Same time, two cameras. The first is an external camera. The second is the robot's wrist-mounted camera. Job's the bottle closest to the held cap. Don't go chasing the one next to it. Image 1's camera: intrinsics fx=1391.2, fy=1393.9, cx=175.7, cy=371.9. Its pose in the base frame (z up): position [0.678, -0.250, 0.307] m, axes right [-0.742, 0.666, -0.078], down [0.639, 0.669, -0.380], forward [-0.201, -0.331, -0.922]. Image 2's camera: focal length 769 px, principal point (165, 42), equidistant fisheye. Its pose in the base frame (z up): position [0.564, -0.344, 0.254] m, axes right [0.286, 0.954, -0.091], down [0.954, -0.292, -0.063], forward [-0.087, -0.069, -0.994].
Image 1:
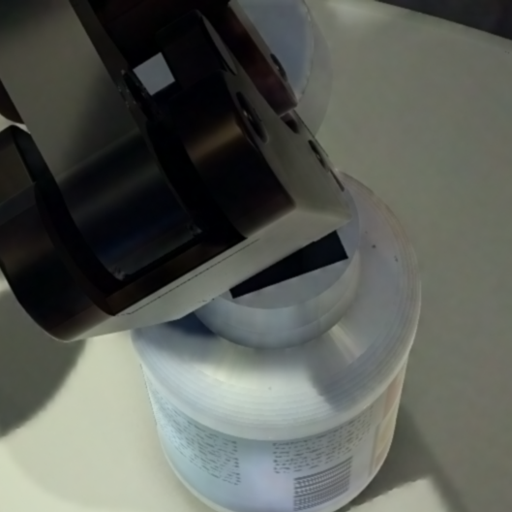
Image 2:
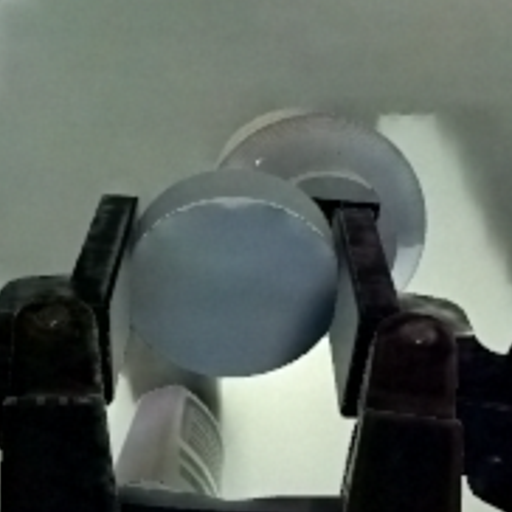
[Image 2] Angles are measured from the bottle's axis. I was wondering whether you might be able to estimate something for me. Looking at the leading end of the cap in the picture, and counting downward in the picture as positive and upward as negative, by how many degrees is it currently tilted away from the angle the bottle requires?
-18.9°
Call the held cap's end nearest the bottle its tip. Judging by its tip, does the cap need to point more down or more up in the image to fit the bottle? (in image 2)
down
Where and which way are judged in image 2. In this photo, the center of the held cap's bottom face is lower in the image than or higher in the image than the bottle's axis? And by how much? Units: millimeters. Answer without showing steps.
Higher, 0.7 mm
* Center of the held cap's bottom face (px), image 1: (218, 91)
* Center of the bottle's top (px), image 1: (269, 227)
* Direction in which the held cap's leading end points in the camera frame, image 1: [0.37, 0.22, 0.90]
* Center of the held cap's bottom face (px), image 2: (232, 261)
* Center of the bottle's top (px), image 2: (325, 247)
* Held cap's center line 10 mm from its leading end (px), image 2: (232, 289)
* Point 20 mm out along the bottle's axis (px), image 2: (337, 269)
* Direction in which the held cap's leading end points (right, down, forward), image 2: [0.09, -0.26, 0.96]
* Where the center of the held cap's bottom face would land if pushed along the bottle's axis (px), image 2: (233, 245)
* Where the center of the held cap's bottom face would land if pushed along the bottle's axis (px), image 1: (223, 139)
